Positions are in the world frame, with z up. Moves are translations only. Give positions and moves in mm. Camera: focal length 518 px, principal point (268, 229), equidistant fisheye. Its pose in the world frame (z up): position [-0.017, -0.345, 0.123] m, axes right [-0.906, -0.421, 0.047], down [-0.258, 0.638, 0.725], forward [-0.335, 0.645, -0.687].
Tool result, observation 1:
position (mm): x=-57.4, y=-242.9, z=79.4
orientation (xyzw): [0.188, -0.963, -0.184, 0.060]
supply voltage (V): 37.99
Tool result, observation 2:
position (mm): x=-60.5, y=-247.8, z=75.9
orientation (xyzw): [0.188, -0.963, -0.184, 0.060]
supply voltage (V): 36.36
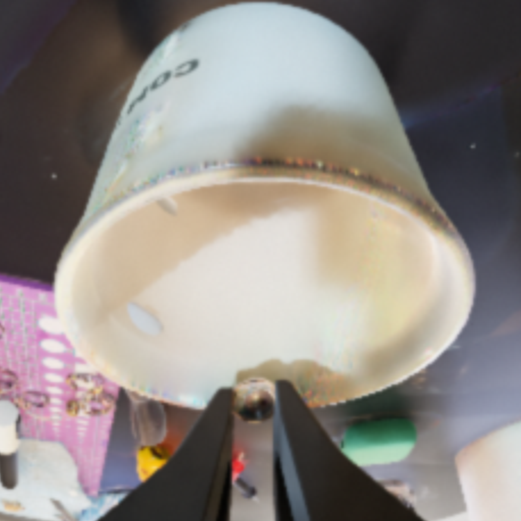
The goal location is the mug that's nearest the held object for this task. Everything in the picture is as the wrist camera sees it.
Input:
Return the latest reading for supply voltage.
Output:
36.36 V

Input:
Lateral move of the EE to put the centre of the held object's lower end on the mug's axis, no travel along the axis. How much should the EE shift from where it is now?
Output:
x=8.2, y=-21.5, z=0.0

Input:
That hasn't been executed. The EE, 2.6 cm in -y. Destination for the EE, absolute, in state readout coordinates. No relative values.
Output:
x=-60.5, y=-273.8, z=75.9
